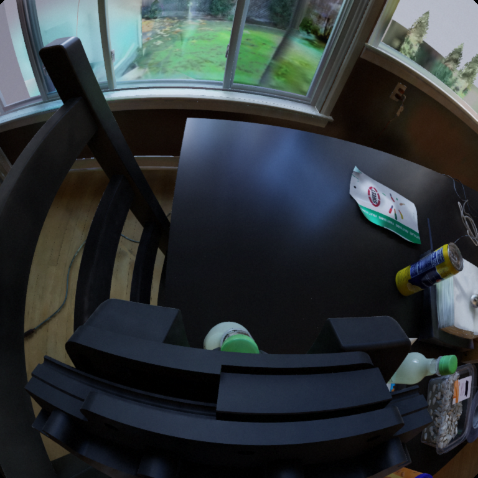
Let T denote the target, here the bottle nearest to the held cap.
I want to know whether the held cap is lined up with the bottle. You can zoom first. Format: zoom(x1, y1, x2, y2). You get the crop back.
zoom(190, 320, 290, 420)
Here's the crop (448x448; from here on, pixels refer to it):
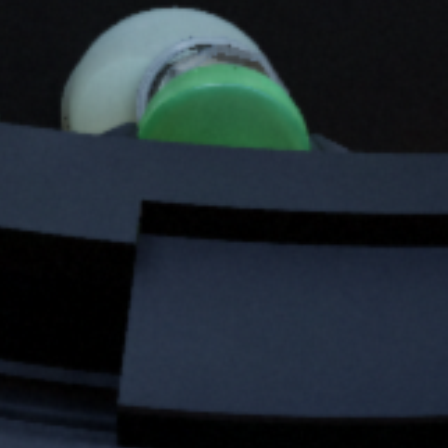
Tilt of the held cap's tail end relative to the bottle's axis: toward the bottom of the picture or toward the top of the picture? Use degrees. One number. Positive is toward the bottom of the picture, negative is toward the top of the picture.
+10
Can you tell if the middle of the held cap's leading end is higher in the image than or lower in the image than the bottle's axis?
lower
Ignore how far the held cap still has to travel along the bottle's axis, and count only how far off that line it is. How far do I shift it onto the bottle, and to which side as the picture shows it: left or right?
3 mm to the right
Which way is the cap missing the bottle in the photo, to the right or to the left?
It's missing it to the left.
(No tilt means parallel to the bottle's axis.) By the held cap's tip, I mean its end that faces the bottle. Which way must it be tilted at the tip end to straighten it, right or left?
left
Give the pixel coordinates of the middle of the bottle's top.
x=228, y=105
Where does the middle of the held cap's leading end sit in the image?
x=221, y=144
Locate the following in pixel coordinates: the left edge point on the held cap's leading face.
x=137, y=141
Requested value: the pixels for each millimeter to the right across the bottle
6.1
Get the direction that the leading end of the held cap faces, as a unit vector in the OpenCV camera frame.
[-0.01, 0.29, 0.96]
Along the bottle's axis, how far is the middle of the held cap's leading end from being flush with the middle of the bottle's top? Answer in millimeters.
Hard to tell from nearly end-on: about 1 to 19 mm. A side view would help.
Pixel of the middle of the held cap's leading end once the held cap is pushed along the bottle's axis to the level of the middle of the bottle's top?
x=212, y=143
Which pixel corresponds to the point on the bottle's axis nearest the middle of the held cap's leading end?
x=238, y=103
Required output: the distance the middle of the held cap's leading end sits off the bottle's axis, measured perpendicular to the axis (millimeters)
7 mm
